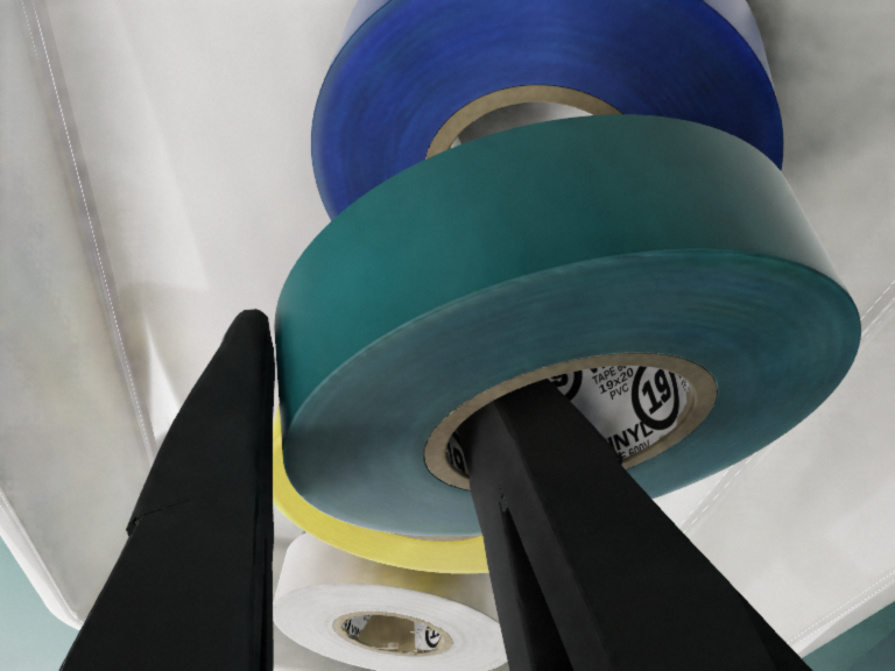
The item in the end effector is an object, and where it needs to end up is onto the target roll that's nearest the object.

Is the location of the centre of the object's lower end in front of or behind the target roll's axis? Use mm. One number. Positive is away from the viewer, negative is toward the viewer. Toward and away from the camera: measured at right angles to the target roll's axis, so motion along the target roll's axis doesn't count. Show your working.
Leading end at [536, 314], target roll at [537, 187]
Gap along the axis ≈ 28.4 mm
Pushed straight on, it lands at [545, 185]
Its miss has a component of 3.2 px toward the viewer
Scale that way ≈ 4.79 px/mm
Offset = 3.2 / 4.79 = 0.7 mm
Answer: -0.7
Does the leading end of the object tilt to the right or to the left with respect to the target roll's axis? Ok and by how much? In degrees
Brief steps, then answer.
Leading end at [536, 314]
10 mm back along its center line: [553, 375]
If it were straight, that would be at [532, 370]
The difference has a component of 21.4 px to the right
At about 7.53 px/mm, that's 21.4 / 7.53 = 2.8 mm
Its back end leans asin(2.8 / 10) = 16° that way, so its leading end points to the left
Answer: 16° left
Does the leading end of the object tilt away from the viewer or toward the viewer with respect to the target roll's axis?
toward
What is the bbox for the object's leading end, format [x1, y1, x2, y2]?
[274, 112, 797, 433]
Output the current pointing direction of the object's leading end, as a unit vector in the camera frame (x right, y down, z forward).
[-0.17, -0.83, 0.53]
